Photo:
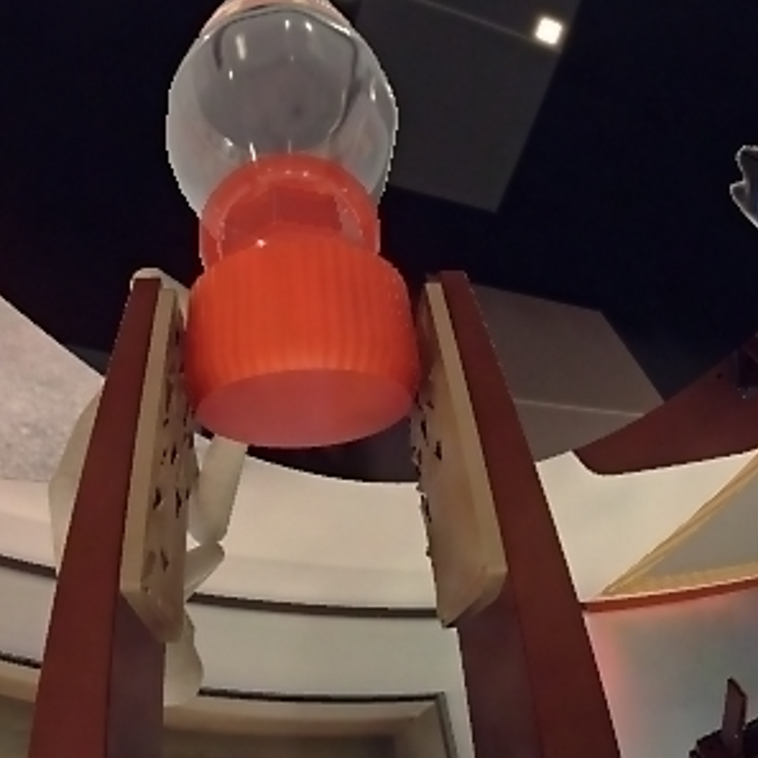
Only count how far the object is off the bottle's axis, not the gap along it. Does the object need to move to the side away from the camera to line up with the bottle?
Yes

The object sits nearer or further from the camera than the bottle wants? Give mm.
Nearer, 2.8 mm.

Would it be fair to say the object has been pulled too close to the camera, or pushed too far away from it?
pulled

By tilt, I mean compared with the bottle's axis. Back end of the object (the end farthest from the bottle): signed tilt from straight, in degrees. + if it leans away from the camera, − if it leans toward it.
25°

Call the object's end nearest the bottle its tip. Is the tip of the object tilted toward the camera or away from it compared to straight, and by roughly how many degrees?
Toward the camera, 25°
